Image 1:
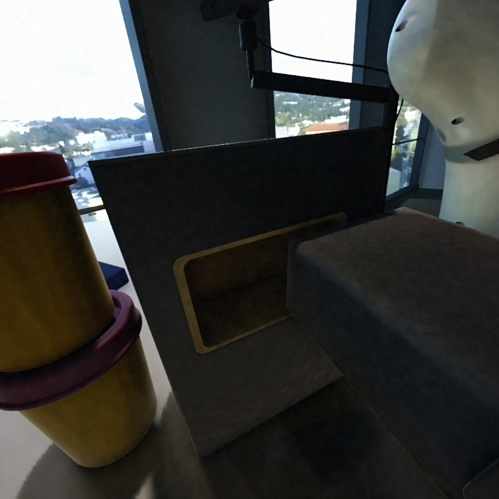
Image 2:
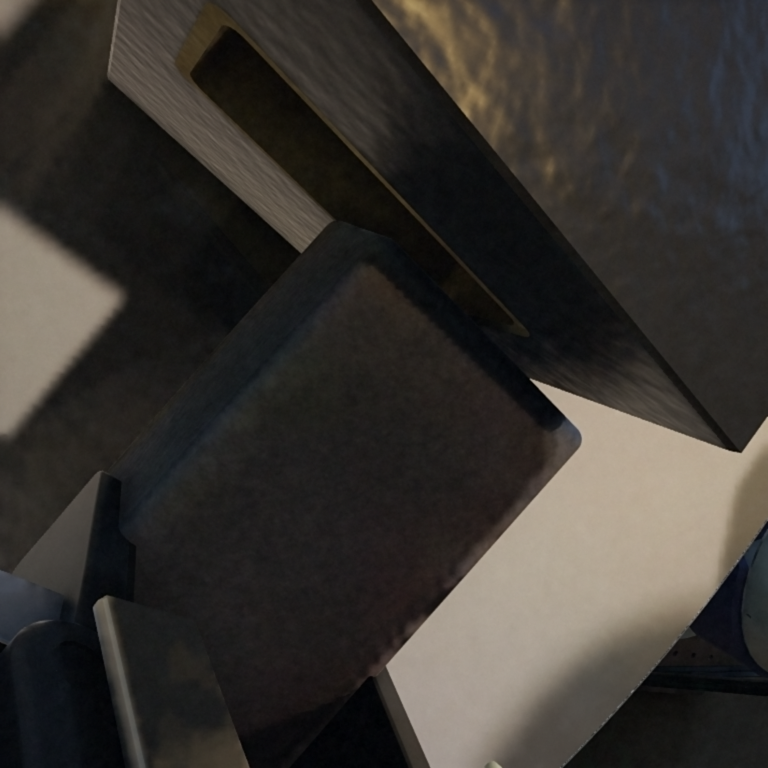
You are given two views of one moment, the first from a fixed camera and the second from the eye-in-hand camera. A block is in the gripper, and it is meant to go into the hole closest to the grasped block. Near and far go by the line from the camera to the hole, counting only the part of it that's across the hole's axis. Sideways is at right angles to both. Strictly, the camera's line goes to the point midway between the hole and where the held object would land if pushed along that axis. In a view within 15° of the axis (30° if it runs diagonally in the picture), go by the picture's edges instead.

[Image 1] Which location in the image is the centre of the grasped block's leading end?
[344, 254]
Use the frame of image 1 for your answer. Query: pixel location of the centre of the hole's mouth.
[275, 280]
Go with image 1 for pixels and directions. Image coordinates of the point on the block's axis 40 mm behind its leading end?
[476, 338]
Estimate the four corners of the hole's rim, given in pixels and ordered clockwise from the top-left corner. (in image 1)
[181, 261], [341, 216], [337, 293], [204, 350]
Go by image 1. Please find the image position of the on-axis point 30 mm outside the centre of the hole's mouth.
[344, 341]
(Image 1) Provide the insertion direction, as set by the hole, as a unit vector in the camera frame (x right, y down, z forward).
[-0.42, -0.34, 0.84]
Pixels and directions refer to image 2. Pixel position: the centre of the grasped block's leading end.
[463, 325]
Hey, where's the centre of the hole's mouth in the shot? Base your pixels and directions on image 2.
[350, 199]
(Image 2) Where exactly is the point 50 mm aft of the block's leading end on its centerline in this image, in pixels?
[263, 550]
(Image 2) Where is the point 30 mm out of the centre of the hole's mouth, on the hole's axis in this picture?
[223, 357]
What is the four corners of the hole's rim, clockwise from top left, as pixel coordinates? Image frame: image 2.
[226, 18], [520, 327], [421, 302], [186, 75]
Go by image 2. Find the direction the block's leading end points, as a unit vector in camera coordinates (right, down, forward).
[0.66, -0.75, -0.02]
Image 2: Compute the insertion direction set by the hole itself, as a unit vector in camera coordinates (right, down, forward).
[0.61, -0.79, 0.08]
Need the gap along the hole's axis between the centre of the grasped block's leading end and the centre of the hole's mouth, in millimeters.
2.1 mm
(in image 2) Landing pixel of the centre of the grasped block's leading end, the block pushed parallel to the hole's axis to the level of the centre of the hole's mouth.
[471, 315]
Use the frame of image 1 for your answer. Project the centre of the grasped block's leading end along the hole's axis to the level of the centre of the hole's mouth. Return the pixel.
[339, 252]
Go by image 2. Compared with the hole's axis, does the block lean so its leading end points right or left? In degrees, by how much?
right, 3°
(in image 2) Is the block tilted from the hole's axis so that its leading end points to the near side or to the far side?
near side
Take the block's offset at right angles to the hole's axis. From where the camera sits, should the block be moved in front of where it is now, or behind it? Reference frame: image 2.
in front
